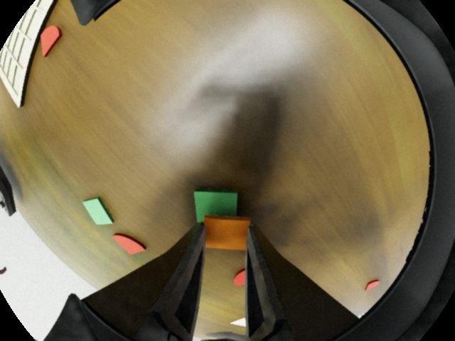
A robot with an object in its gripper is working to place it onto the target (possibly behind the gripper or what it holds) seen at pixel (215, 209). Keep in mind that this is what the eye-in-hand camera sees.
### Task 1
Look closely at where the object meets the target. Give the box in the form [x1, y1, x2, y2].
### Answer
[160, 150, 280, 270]
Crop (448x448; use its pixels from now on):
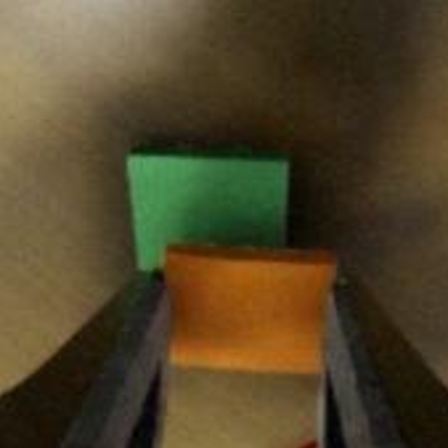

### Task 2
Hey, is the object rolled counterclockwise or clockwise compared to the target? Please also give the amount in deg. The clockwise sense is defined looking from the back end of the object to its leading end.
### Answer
Clockwise, 1°

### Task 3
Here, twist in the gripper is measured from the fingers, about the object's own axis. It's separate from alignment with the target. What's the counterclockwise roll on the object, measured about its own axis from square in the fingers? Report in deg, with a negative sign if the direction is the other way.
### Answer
0

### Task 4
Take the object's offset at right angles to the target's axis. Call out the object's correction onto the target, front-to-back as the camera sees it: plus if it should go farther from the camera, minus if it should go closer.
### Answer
-8 mm

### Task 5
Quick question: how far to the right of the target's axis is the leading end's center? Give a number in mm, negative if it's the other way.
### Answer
+8

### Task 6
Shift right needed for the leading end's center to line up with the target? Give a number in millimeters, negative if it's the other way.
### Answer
-8

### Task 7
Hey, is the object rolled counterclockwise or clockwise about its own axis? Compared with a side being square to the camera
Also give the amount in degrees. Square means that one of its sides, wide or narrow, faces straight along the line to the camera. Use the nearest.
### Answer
Counterclockwise, 2°
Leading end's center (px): [248, 305]
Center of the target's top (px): [208, 223]

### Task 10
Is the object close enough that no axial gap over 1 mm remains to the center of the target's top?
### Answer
No
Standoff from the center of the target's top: 9 mm
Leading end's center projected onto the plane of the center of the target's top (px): [252, 267]
